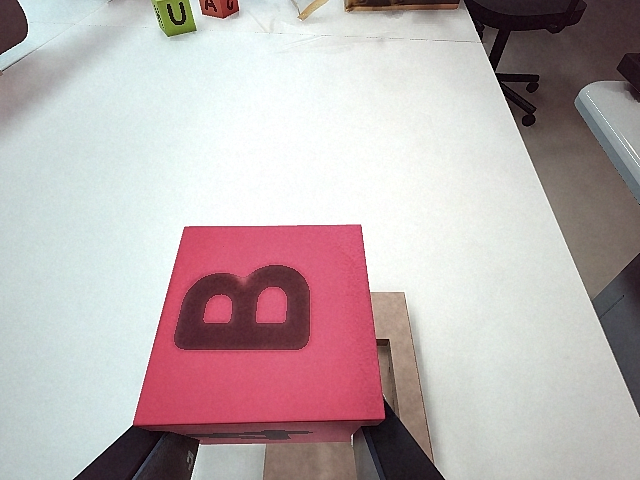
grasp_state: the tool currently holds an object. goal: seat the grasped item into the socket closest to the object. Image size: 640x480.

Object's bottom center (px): (283, 363)
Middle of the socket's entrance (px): (346, 385)
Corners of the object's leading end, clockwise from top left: (223, 300), (348, 298), (359, 441), (200, 445)
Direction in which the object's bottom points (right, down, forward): [-0.01, 0.58, 0.82]
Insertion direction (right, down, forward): [0.01, 0.63, 0.78]
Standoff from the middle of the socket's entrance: 79.3 mm
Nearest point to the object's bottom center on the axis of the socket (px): (358, 325)
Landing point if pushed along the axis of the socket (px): (296, 413)
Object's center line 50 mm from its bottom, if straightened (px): (265, 293)

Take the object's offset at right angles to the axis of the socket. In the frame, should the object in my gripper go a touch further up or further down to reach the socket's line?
up

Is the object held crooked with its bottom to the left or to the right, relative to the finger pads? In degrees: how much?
Left, 0.1°

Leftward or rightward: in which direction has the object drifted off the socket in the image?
Leftward

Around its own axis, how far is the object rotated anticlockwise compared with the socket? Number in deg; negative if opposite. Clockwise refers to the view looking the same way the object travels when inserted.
1.4

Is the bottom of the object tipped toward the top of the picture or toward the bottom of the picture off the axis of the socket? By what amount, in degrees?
Up, 3.7°

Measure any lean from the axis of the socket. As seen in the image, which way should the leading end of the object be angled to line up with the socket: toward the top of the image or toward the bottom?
bottom
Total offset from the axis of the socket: 31.7 mm
